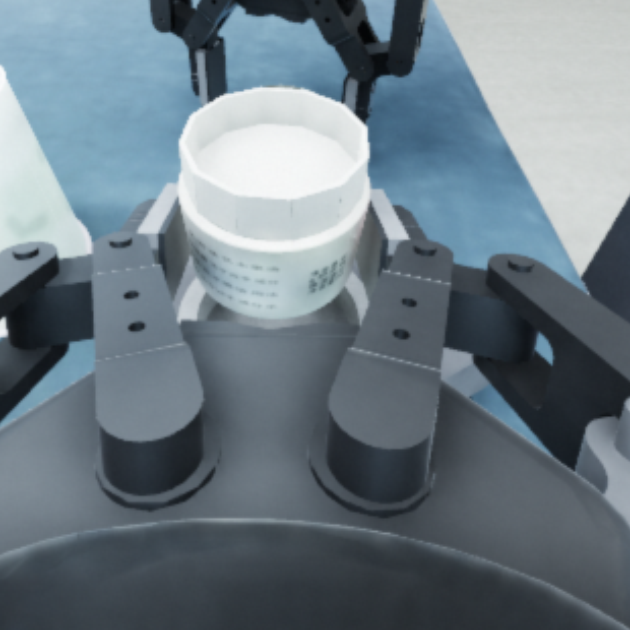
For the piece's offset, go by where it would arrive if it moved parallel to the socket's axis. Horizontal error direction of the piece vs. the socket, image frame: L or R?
L

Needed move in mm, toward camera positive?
4.3 mm

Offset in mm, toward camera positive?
-4.3 mm

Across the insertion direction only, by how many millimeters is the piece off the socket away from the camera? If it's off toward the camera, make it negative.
+4.3 mm
